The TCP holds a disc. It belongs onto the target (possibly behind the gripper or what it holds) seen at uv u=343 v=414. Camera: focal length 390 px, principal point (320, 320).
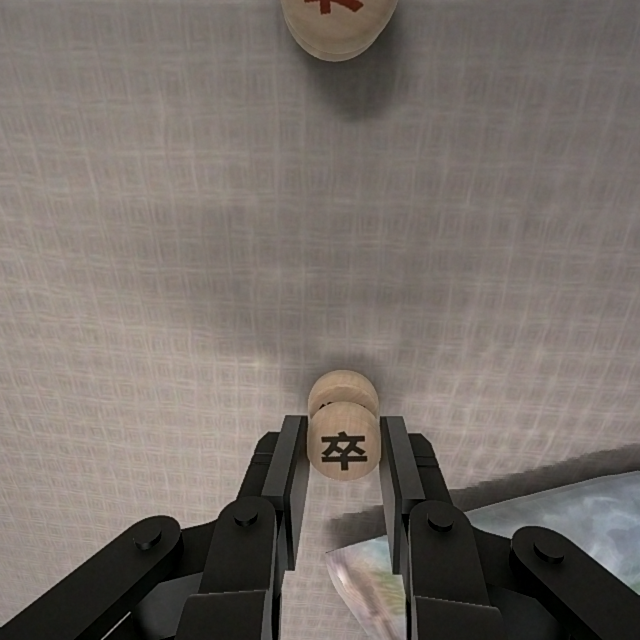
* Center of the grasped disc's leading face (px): (344, 431)
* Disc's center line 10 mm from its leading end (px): (343, 449)
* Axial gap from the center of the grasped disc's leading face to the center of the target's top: 4.4 mm
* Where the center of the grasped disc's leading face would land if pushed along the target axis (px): (344, 422)
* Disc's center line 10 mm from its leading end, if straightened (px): (343, 453)
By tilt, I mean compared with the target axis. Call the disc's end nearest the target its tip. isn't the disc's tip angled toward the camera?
no
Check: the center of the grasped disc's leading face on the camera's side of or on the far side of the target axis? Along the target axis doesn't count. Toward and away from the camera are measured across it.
Far side
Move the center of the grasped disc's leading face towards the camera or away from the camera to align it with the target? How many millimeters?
3.2 mm towards
